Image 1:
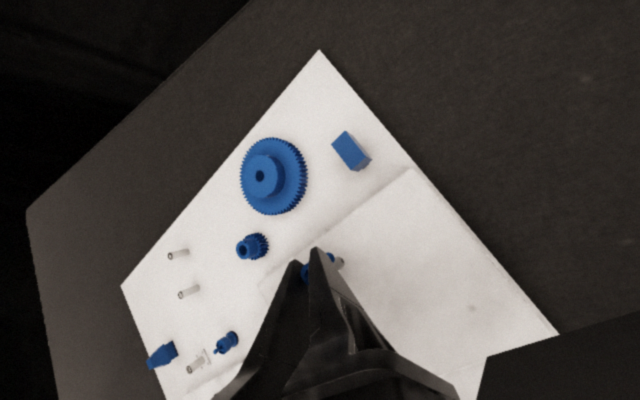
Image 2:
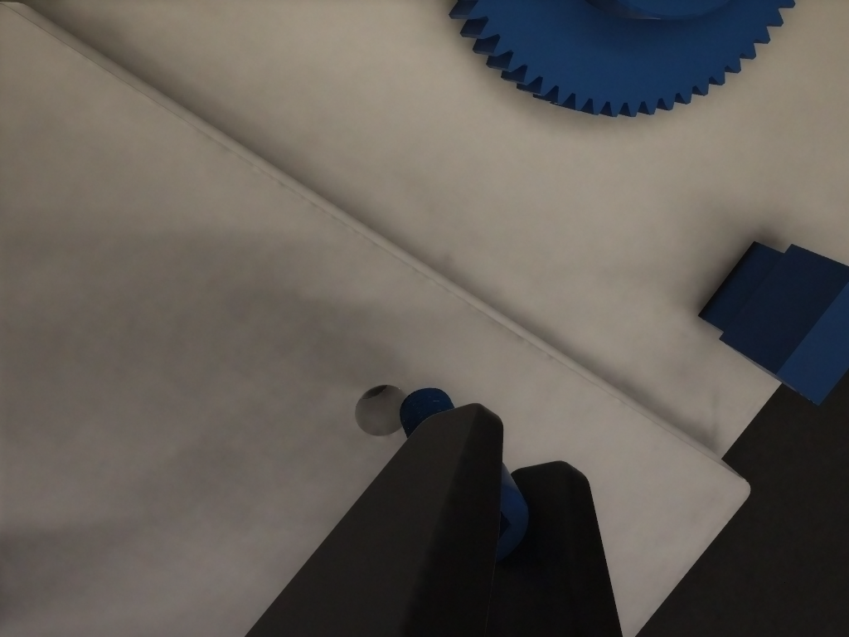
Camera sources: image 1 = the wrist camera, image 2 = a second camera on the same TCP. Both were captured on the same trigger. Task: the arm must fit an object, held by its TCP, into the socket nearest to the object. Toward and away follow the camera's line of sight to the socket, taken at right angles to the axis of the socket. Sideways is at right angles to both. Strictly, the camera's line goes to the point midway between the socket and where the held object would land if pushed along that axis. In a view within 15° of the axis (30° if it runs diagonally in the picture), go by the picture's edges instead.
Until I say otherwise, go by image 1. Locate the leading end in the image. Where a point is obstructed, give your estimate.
(328, 258)
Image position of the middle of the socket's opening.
(338, 263)
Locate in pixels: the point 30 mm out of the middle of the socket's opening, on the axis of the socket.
(318, 278)
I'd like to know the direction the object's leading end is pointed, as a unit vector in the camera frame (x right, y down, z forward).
[0.39, -0.10, 0.92]
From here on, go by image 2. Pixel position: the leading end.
(425, 409)
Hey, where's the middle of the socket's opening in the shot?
(383, 411)
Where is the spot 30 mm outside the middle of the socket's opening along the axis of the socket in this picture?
(433, 517)
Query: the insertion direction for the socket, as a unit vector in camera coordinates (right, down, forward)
[-0.26, -0.35, 0.90]
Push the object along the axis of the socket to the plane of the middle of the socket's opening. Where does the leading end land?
(410, 383)
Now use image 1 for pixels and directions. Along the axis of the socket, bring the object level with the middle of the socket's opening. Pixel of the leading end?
(334, 254)
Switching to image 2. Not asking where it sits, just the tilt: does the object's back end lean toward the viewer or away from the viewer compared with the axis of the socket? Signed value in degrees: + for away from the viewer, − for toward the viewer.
3
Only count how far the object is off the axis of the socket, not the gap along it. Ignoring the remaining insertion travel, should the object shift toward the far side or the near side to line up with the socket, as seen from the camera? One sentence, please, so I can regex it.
It should shift toward the far side.
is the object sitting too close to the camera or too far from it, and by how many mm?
too close to the camera, 2 mm
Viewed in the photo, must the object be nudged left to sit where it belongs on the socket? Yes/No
Yes
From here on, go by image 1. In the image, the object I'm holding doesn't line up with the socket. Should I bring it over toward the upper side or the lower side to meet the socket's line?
lower
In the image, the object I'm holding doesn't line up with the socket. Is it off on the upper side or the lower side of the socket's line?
upper
